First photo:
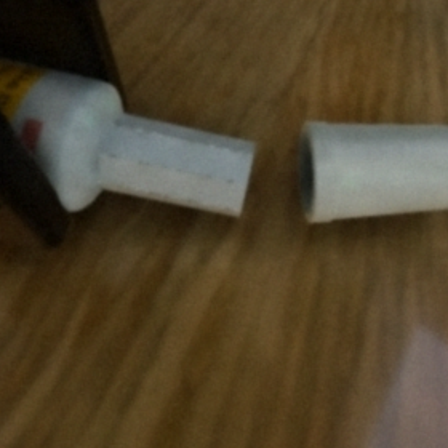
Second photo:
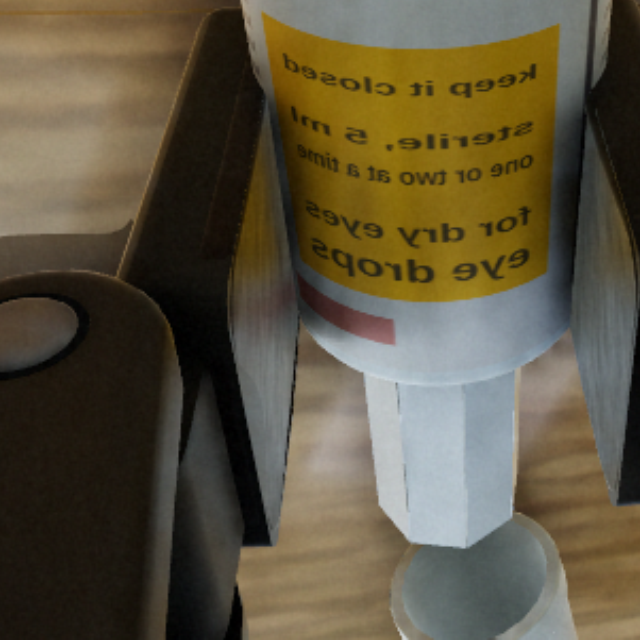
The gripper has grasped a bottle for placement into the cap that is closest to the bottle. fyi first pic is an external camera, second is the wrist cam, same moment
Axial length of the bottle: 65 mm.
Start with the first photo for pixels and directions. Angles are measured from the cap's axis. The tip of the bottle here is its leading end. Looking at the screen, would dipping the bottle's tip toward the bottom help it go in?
No
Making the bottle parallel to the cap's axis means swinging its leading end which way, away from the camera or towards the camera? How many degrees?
0°
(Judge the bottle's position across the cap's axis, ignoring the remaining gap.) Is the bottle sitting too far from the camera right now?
Yes
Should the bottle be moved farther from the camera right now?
No
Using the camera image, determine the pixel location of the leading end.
(247, 180)
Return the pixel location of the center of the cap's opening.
(305, 171)
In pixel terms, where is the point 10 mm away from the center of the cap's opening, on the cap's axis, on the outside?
(254, 173)
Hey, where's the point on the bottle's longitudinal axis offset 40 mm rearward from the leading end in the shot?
(42, 135)
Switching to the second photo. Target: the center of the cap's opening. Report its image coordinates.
(473, 577)
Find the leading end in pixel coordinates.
(449, 488)
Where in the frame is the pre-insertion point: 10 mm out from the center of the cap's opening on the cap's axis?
(451, 518)
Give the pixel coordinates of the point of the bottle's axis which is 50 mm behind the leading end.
(432, 78)
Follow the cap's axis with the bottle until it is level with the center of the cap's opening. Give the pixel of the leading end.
(474, 555)
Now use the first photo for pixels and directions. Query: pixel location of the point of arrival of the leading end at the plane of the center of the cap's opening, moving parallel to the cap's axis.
(303, 177)
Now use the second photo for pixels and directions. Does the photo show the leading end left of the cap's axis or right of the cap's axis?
right
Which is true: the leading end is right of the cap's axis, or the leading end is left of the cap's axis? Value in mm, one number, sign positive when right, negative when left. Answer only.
0.9
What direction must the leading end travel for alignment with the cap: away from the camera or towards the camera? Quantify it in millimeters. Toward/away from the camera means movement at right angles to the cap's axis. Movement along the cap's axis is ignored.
towards, 2.8 mm
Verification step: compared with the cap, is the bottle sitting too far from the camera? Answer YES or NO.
YES
